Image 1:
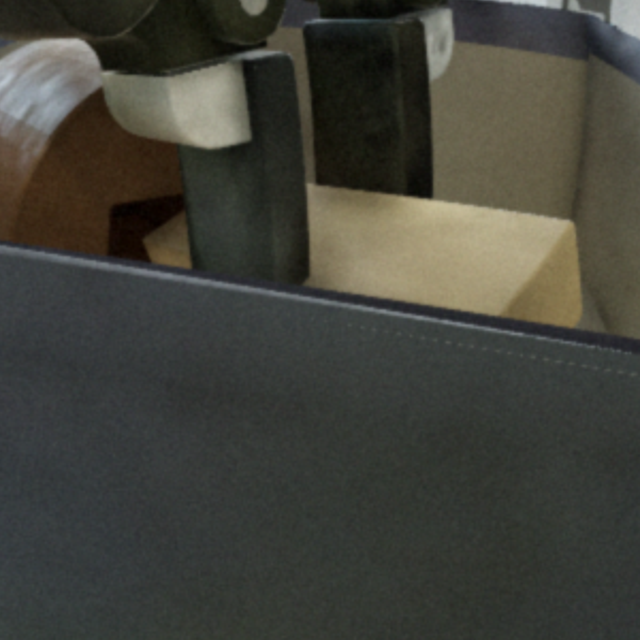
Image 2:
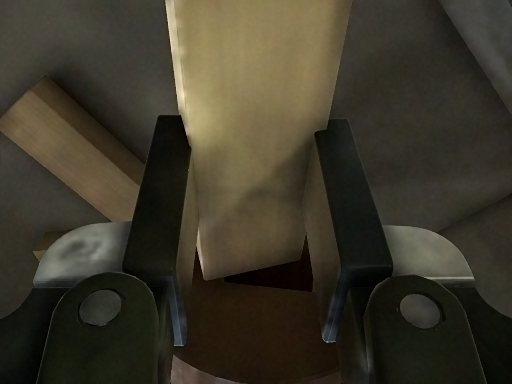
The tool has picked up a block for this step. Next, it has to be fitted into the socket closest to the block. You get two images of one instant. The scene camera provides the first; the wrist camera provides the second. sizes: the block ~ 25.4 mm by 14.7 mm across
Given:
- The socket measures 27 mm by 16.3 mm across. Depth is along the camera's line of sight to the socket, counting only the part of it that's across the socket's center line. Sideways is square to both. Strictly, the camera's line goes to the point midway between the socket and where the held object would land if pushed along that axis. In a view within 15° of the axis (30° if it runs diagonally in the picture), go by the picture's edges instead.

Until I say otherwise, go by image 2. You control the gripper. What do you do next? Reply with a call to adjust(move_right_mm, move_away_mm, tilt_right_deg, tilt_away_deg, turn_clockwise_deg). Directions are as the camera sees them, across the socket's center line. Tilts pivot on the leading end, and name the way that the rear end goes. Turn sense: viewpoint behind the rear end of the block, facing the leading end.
adjust(5.4, 0.0, -1, 14, 23)
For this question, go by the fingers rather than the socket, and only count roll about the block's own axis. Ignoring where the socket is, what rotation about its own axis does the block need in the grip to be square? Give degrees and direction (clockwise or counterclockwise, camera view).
14.1° clockwise
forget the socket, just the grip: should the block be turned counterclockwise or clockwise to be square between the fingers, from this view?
clockwise
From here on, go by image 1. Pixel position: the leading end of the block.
(201, 237)
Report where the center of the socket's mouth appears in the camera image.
(164, 233)
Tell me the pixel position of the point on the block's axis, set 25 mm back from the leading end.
(282, 257)
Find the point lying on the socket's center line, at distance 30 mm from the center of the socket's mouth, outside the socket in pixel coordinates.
(259, 296)
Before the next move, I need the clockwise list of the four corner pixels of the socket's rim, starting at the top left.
(110, 205), (218, 187), (210, 259), (105, 281)
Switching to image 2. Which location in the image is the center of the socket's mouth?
(266, 263)
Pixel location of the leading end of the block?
(246, 247)
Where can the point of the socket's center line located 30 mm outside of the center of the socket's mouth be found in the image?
(270, 171)
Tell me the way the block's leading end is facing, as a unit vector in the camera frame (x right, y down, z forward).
[-0.03, 0.64, 0.77]
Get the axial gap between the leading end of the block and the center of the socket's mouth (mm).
5.8
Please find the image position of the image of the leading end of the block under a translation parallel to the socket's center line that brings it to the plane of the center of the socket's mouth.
(246, 263)
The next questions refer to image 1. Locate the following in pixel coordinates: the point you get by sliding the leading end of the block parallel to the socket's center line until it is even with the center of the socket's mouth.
(185, 226)
